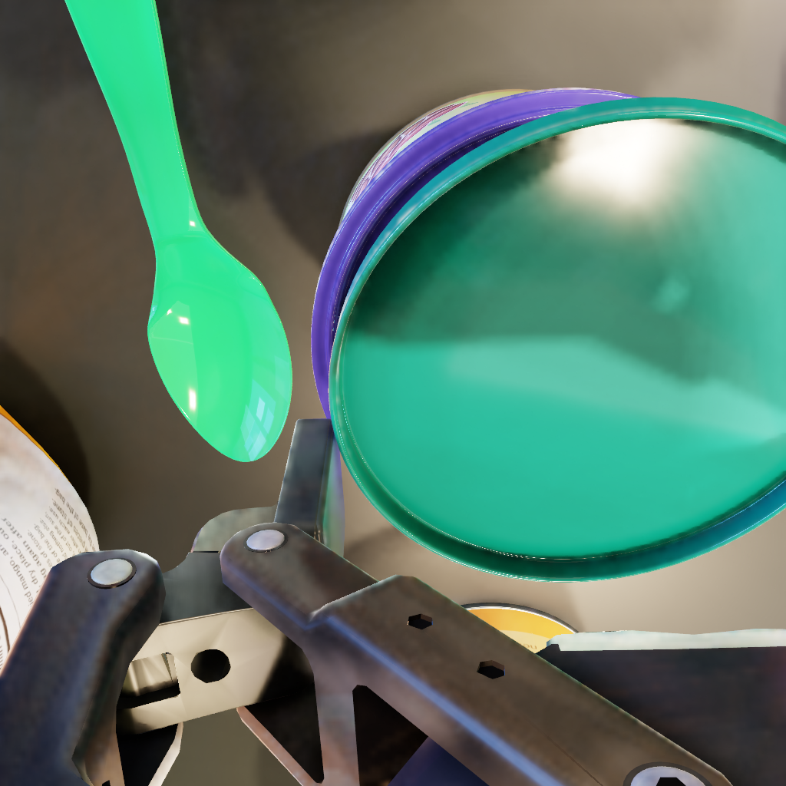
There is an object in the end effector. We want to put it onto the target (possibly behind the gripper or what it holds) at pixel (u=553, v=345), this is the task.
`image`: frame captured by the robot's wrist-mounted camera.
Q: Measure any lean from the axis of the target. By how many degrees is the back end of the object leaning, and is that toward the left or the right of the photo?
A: 3°, toward the left.
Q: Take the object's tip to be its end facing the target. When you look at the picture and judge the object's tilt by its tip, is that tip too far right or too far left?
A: The tip is too far right.
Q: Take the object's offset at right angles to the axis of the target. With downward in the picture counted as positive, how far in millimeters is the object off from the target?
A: -3.7 mm
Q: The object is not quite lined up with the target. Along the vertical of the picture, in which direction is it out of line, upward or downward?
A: Upward
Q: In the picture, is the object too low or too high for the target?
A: It's too high in the picture.
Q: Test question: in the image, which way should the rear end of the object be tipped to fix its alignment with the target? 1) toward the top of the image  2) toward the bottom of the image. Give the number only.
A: 1
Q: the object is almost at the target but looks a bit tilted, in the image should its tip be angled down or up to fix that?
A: its tip should be angled down.
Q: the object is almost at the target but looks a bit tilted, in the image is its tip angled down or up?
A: its tip is angled up.
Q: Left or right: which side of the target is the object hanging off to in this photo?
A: right
